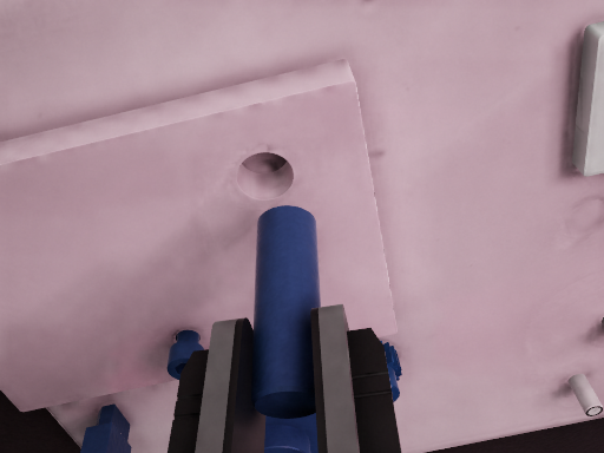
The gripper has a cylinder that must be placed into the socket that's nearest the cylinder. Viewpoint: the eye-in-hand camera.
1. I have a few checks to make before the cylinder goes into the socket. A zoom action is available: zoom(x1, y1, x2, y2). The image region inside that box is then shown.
zoom(110, 70, 460, 420)
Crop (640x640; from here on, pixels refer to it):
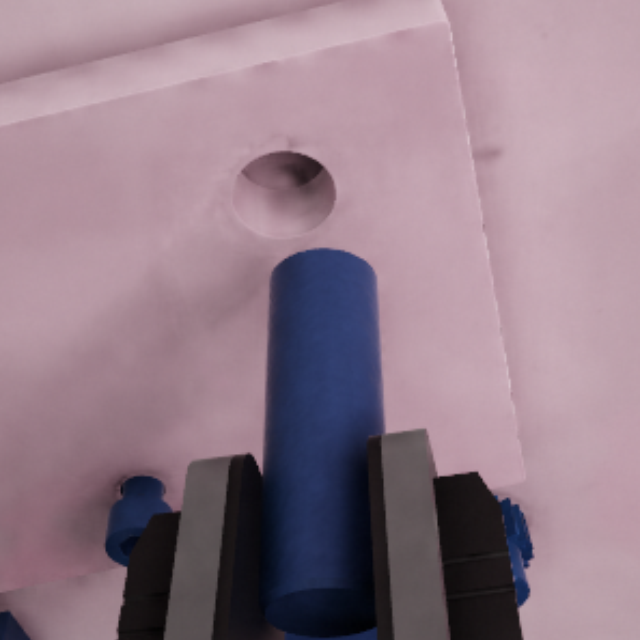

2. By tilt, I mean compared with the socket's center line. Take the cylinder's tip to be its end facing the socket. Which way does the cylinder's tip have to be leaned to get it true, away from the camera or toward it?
Away
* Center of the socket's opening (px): (284, 196)
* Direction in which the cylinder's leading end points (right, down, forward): [-0.02, -0.77, 0.64]
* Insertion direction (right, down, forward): [-0.09, -0.62, 0.78]

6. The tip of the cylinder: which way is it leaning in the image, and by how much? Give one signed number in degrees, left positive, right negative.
-4°

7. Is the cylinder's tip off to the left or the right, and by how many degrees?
The right, 4°
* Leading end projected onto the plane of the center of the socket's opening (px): (313, 192)
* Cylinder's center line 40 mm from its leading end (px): (325, 540)

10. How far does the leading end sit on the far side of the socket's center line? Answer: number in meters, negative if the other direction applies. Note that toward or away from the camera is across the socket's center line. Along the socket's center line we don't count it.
-0.0002

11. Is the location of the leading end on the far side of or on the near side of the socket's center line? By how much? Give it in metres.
Near side, 0.0002 m
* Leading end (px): (323, 280)
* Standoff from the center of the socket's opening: 0.0227 m
